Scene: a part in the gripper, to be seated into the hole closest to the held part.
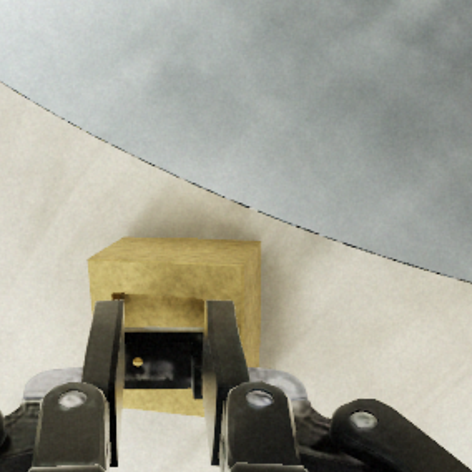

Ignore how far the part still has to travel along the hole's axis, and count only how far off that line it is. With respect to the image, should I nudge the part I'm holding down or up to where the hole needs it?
up
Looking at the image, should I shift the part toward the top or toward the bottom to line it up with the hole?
Shift it toward the top of the image.
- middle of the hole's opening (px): (158, 330)
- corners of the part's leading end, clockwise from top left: (116, 326), (207, 325), (206, 386), (119, 388)
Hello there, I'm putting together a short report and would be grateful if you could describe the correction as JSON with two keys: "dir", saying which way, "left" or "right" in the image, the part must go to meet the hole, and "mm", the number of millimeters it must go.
{"dir": "left", "mm": 5}
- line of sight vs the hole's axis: 27.9 deg
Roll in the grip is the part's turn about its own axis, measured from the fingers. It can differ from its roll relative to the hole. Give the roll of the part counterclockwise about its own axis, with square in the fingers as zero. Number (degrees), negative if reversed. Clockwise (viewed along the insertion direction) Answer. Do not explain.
1.6
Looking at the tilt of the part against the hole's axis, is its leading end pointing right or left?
left
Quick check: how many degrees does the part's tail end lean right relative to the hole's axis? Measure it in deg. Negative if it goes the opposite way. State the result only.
18.6
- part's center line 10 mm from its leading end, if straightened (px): (150, 373)
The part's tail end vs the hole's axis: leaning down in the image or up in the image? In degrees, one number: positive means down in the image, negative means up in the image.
-3.0
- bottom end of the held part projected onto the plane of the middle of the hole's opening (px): (176, 339)
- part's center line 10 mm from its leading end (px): (163, 372)
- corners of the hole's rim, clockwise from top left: (111, 292), (204, 297), (205, 368), (116, 360)
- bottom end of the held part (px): (162, 357)
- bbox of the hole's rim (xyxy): [111, 292, 205, 368]
